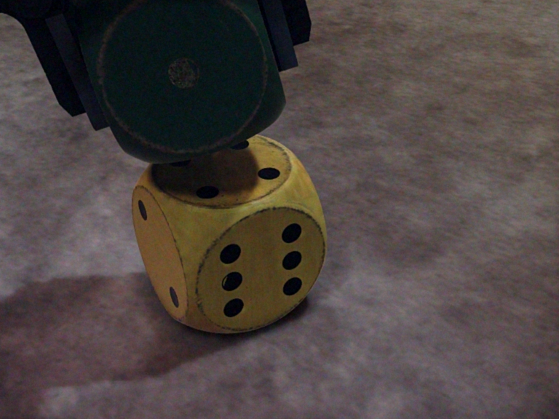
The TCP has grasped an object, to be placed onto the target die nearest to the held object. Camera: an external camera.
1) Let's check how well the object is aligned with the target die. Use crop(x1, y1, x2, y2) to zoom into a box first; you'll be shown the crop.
crop(50, 0, 360, 310)
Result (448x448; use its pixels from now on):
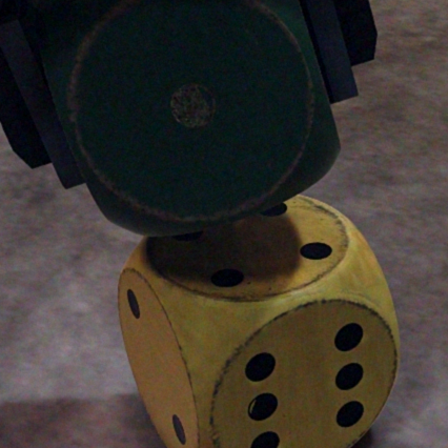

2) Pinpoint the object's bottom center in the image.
(230, 190)

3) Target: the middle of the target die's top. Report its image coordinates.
(250, 241)

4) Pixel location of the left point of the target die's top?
(140, 248)

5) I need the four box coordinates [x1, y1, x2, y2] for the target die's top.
[140, 187, 359, 302]

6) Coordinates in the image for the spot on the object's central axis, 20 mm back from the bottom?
(199, 100)

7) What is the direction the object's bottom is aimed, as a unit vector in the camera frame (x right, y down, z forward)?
[0.29, 0.88, 0.37]

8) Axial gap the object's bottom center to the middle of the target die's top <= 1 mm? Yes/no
No

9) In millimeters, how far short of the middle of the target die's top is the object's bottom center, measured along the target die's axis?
14 mm

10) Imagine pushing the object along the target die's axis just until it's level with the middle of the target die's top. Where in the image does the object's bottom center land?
(234, 247)

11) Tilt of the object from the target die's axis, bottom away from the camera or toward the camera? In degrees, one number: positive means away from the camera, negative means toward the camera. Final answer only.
-13

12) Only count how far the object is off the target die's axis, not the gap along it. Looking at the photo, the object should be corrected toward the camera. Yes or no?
No

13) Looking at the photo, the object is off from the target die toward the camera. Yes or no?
Yes

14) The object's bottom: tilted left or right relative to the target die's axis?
Right

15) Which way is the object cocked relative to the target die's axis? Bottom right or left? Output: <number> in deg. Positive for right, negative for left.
14
